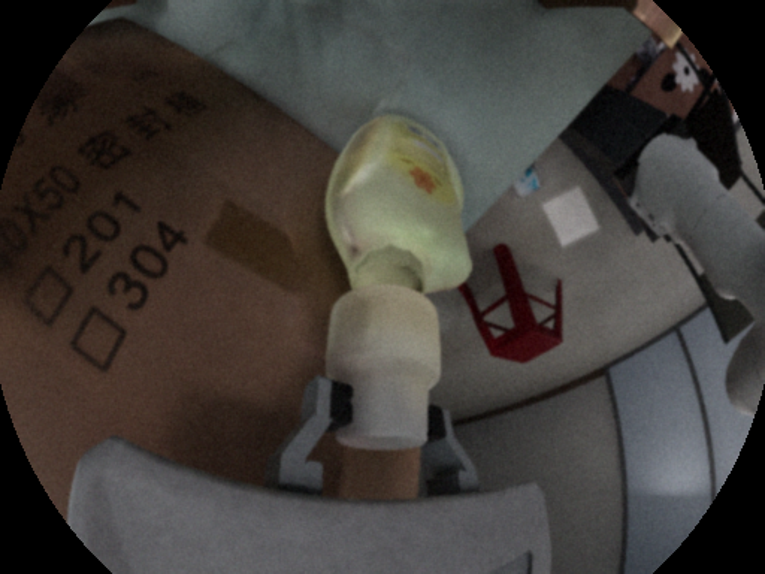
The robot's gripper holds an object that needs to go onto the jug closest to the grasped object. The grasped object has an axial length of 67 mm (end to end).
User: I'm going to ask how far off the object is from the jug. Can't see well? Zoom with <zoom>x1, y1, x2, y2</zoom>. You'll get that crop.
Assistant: <zoom>250, 150, 590, 490</zoom>
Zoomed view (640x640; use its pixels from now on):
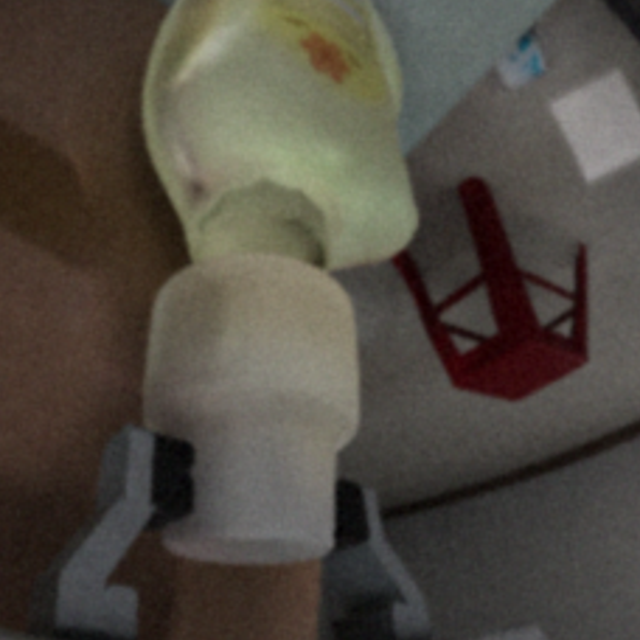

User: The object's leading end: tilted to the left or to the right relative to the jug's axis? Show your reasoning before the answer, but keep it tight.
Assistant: Leading end at (253, 318)
50 mm back along its center line: (249, 484)
If it were straight, that would be at (235, 487)
The difference has a component of 13.4 px to the right
At about 4.15 px/mm, that's 13.4 / 4.15 = 3.2 mm
Its tail end leans asin(3.2 / 50) = 4° that way, so its leading end points to the left
Final answer: Left

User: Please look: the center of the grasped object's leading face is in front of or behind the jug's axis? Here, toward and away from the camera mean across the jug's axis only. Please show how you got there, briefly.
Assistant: Leading end at (253, 318), jug at (259, 258)
Gap along the axis ≈ 37.7 mm
Pushed straight on, it lands at (262, 223)
Its miss has a component of 35.3 px toward the viewer
Scale that way ≈ 1.88 px/mm
Offset = 35.3 / 1.88 = 18.8 mm
Final answer: In front

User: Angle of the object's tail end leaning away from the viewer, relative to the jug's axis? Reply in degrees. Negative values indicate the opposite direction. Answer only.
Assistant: -4
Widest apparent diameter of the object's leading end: 198 px
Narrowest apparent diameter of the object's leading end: 119 px
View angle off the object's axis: 54°
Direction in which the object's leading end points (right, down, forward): [0.02, -0.73, 0.68]
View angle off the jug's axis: 51°
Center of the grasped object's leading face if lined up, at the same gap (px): (250, 349)
